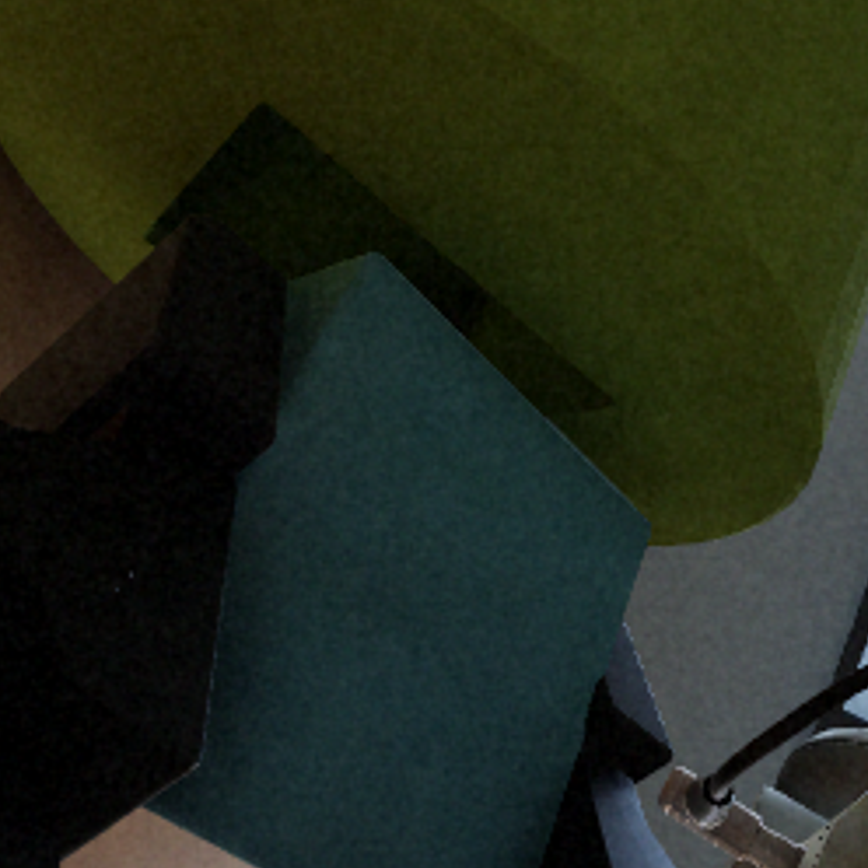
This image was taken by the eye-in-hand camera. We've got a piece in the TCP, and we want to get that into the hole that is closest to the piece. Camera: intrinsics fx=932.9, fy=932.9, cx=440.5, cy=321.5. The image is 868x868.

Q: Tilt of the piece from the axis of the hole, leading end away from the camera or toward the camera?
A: away
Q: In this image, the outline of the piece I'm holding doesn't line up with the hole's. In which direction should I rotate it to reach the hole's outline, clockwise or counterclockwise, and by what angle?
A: Counterclockwise, 9°.
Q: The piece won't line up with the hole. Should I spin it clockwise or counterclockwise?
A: Spin it 9° counterclockwise.
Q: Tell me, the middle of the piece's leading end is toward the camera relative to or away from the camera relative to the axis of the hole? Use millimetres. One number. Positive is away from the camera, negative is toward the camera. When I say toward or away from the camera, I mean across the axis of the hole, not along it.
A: +2.0
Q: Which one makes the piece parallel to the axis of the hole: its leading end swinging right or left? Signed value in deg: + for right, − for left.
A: +2
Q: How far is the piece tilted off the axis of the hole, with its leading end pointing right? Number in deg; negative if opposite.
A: -2
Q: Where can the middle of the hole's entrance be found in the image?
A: [352, 311]
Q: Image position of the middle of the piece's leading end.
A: [390, 418]
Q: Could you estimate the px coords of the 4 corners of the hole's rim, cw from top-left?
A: [262, 98], [620, 405], [407, 440], [140, 237]
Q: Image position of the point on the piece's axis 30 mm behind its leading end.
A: [176, 822]
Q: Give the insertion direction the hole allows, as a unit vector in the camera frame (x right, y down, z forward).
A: [0.46, -0.77, 0.44]
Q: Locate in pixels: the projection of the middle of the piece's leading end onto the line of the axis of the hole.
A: [318, 364]
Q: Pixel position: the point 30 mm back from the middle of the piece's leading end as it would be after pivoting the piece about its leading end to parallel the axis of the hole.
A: [160, 810]
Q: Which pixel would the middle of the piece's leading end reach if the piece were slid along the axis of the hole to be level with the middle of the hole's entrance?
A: [421, 365]
